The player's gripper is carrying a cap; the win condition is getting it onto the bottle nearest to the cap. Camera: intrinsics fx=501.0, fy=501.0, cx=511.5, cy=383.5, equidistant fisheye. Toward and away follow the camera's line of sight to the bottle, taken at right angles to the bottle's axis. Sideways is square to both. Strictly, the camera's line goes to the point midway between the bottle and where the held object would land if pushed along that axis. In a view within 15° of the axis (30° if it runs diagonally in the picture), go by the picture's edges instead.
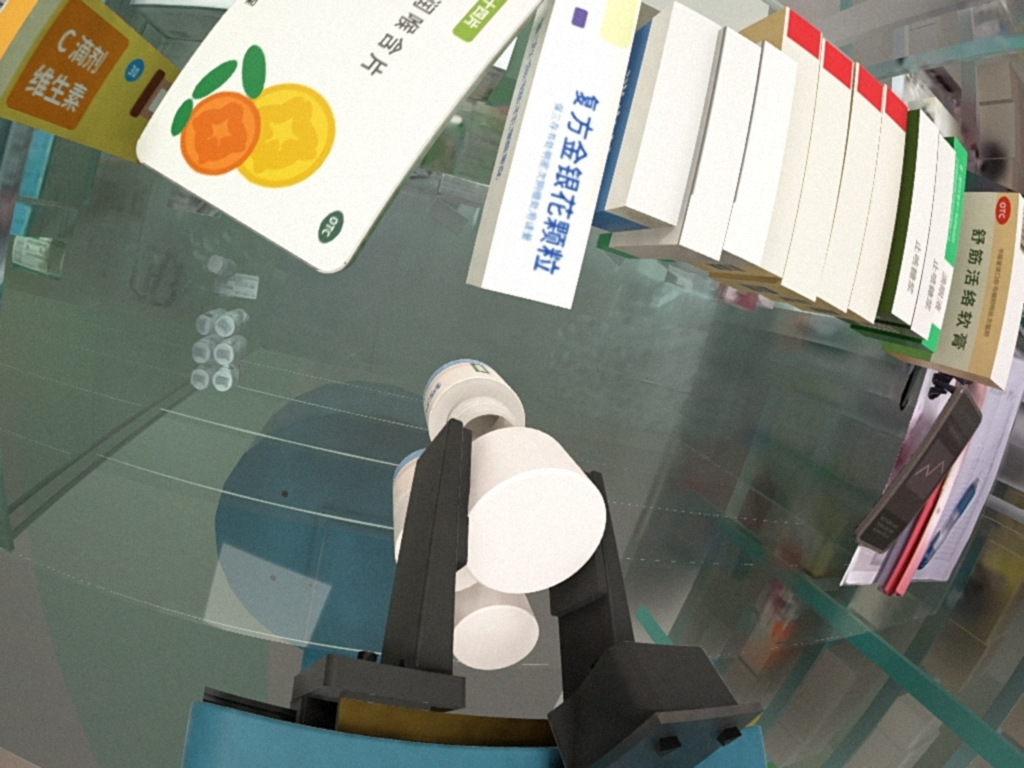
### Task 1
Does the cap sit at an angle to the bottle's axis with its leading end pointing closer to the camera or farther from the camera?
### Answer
Closer
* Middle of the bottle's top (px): [488, 444]
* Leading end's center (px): [508, 487]
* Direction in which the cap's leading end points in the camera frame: [-0.28, -0.32, 0.90]
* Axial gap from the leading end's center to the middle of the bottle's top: 35 mm
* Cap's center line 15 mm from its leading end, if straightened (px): [520, 510]
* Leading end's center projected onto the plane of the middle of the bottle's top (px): [487, 446]
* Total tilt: 6 degrees
